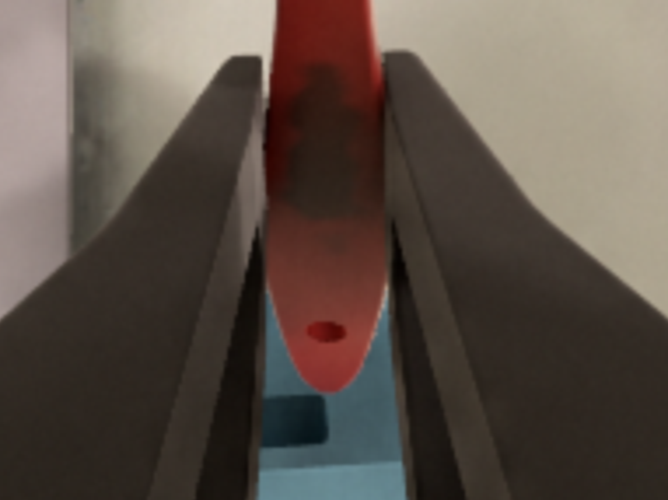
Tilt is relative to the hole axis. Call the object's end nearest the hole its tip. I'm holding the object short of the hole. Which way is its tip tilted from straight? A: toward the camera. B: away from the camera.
B
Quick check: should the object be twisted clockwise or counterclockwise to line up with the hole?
counterclockwise
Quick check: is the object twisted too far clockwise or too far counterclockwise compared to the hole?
clockwise
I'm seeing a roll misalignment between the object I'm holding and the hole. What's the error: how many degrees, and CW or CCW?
7° CW
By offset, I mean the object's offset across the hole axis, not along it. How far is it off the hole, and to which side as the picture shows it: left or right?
8.0 mm to the right
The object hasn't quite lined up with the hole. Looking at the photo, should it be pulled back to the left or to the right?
It should be pulled back to the left.
